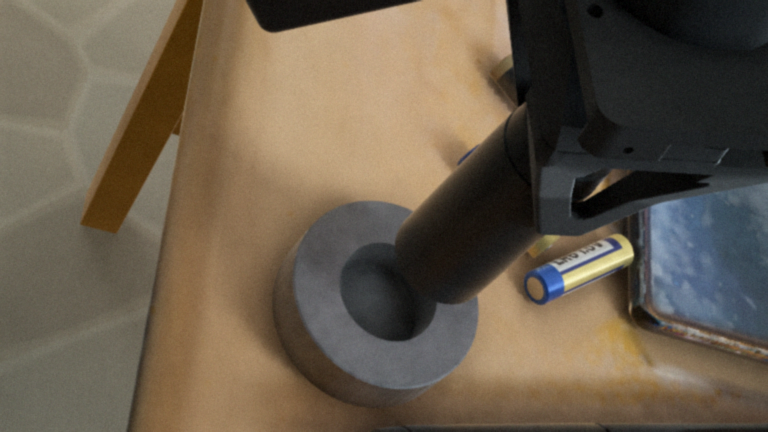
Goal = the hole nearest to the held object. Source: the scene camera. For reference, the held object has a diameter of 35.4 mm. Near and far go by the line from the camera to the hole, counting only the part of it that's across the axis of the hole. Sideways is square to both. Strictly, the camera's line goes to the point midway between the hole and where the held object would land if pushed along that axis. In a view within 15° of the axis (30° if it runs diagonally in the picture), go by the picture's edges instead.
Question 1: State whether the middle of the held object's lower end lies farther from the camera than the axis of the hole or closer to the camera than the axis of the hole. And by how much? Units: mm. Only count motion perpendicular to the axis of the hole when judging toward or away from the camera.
farther, 5 mm
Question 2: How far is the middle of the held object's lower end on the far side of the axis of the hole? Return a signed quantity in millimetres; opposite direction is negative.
5
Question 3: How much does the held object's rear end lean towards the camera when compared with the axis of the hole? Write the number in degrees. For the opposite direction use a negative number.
-1
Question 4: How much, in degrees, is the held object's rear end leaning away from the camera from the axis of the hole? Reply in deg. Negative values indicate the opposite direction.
1
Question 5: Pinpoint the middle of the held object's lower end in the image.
(441, 257)
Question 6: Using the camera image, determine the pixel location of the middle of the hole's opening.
(388, 291)
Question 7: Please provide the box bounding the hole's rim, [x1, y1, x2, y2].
[339, 242, 436, 341]
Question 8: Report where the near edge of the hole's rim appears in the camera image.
(355, 322)
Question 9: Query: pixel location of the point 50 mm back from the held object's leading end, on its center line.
(511, 190)
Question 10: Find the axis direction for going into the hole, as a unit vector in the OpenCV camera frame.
[-0.40, 0.42, 0.82]
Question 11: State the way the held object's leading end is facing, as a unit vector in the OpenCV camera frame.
[-0.40, 0.44, 0.80]
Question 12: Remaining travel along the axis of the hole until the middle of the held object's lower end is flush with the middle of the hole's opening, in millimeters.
31 mm
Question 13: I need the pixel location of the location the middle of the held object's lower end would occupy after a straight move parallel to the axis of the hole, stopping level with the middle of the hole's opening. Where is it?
(404, 290)
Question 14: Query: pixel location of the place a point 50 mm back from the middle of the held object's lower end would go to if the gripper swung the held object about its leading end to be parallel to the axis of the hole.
(511, 193)
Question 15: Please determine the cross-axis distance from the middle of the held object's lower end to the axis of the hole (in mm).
6 mm
